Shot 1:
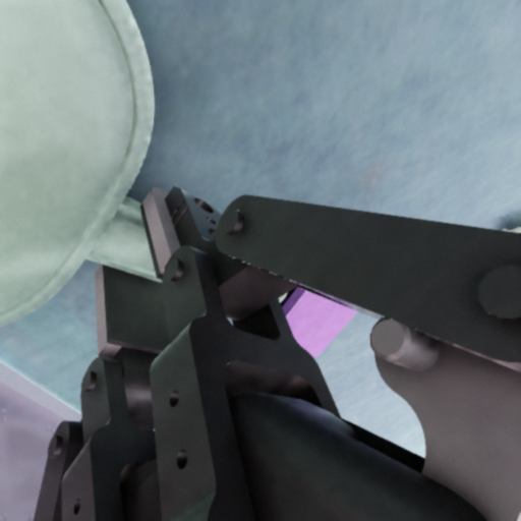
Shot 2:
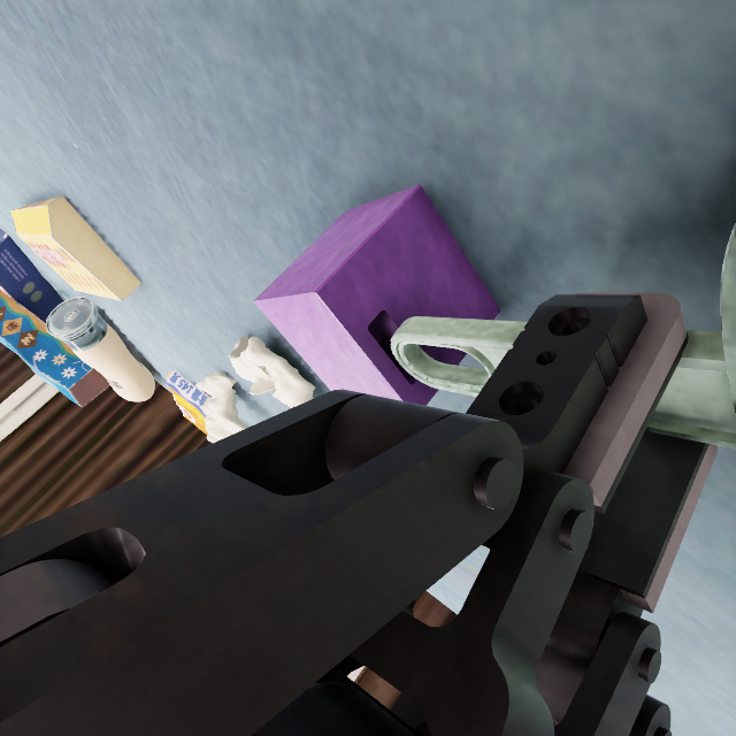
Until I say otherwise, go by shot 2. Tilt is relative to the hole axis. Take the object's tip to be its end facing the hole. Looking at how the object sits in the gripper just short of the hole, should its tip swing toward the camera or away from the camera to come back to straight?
Its tip should swing 7.8° away from the camera.
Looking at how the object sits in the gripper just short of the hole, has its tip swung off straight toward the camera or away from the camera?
Its tip has swung 7.8° toward the camera.
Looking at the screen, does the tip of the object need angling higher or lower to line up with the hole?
Lower
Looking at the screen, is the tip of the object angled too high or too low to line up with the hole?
Too high
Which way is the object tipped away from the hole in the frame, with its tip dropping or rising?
rising
